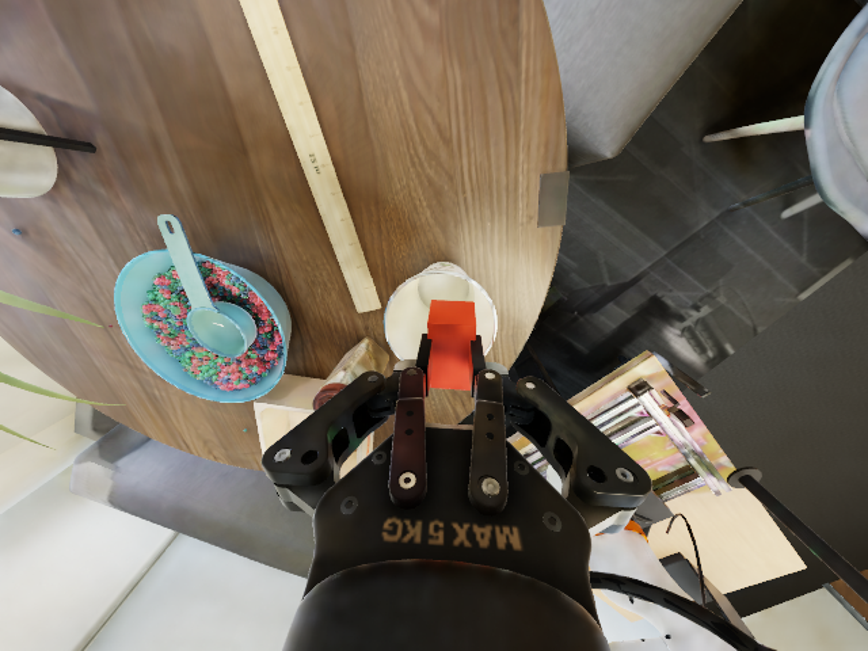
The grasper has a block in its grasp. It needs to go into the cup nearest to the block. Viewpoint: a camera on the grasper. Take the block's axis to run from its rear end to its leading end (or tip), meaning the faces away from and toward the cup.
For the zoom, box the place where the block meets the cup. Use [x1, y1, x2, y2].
[340, 230, 550, 440]
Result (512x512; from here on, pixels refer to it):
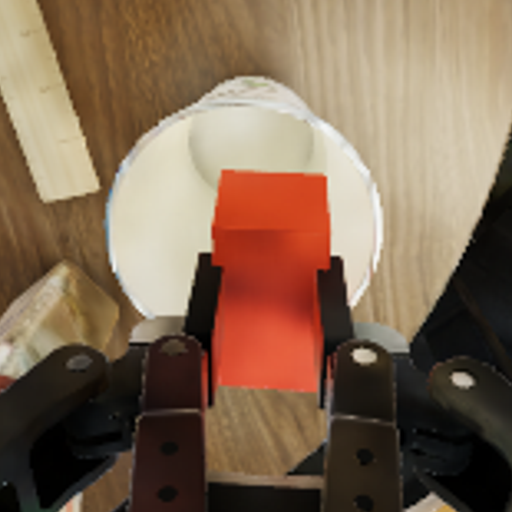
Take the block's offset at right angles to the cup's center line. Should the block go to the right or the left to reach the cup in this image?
The left
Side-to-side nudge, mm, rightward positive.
-9.5 mm
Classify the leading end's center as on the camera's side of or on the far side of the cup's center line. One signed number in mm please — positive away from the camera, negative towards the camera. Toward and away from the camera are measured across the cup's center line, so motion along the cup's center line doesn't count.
0.5
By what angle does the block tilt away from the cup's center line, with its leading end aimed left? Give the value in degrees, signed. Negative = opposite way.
-1
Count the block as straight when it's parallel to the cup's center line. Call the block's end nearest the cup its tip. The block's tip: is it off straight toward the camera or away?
Toward, by 11°.
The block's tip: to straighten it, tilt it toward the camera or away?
Away, by 11°.
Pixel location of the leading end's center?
(272, 252)
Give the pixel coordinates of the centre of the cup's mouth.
(242, 237)
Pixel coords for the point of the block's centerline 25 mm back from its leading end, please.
(270, 307)
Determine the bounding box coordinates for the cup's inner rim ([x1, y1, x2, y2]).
[113, 107, 375, 348]
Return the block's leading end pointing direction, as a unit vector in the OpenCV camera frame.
[0.07, -0.57, 0.82]
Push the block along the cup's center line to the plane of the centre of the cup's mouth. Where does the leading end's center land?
(272, 240)
